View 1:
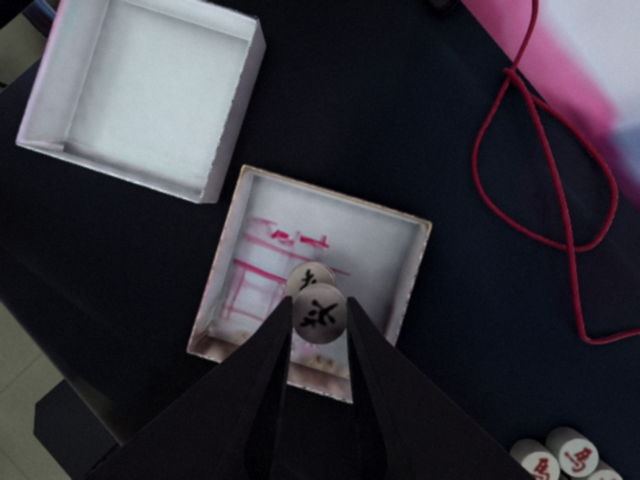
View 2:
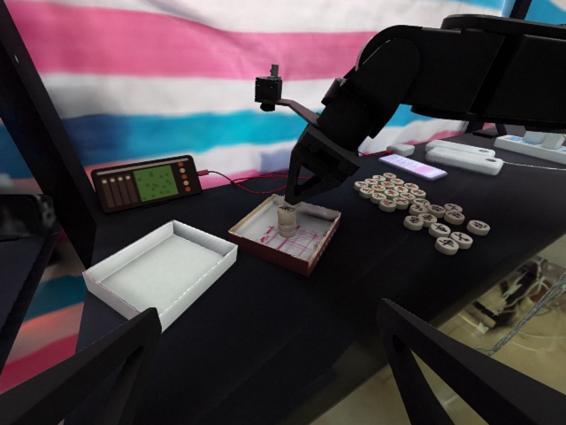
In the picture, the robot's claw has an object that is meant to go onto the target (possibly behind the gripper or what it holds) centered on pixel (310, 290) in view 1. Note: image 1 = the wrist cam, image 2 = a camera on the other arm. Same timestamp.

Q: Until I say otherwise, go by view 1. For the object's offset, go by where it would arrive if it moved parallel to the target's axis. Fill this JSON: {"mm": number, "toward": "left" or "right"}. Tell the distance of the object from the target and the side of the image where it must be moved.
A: {"mm": 5.2, "toward": "left"}

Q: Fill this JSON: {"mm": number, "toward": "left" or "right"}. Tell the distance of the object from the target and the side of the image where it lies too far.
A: {"mm": 5.2, "toward": "right"}

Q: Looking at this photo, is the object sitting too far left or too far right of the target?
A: It's sitting too far right.

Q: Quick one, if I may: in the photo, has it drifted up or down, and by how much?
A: Down, 8.1 mm

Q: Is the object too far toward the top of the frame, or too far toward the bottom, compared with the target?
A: Too far toward the bottom
